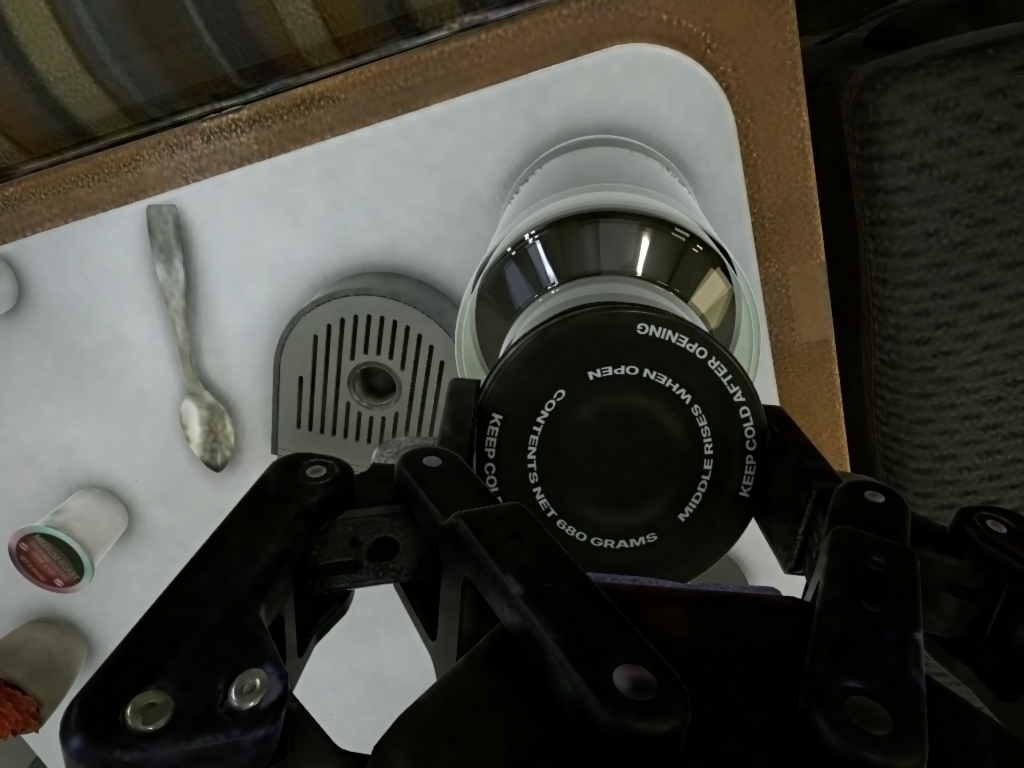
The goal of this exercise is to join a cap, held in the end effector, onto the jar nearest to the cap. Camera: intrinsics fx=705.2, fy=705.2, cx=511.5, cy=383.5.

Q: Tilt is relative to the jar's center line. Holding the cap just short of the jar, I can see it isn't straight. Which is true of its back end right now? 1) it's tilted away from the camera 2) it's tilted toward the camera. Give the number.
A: 2
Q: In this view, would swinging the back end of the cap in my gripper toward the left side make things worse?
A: No
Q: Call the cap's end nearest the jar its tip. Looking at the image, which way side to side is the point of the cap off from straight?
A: Left
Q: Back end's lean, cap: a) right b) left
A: a
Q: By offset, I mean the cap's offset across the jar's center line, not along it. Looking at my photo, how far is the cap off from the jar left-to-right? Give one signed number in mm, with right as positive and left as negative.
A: +0.7 mm
